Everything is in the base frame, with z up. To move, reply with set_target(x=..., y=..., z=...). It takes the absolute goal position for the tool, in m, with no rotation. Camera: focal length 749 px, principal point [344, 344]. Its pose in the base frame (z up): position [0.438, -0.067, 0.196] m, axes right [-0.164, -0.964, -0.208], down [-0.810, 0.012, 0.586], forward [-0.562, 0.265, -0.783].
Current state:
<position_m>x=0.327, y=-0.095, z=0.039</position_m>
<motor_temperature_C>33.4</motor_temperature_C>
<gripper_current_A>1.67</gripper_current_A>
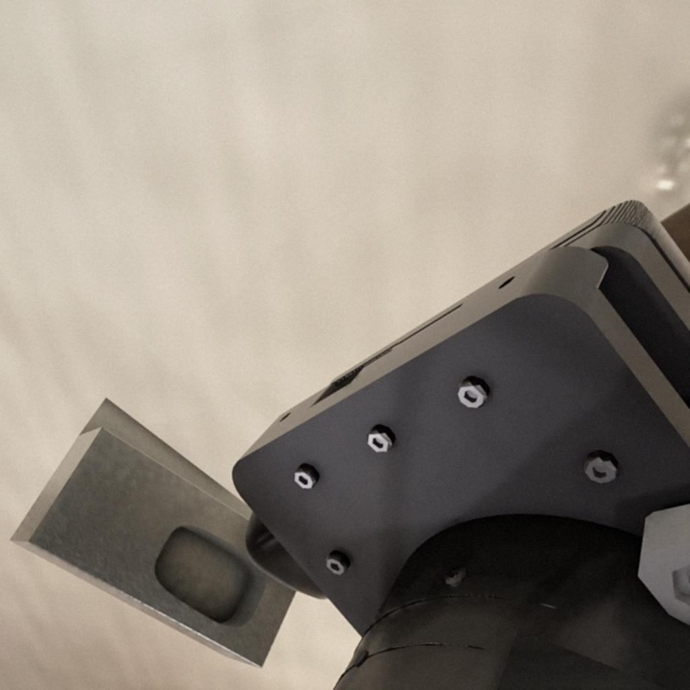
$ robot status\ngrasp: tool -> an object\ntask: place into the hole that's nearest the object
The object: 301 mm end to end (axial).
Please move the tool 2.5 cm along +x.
set_target(x=0.352, y=-0.095, z=0.039)
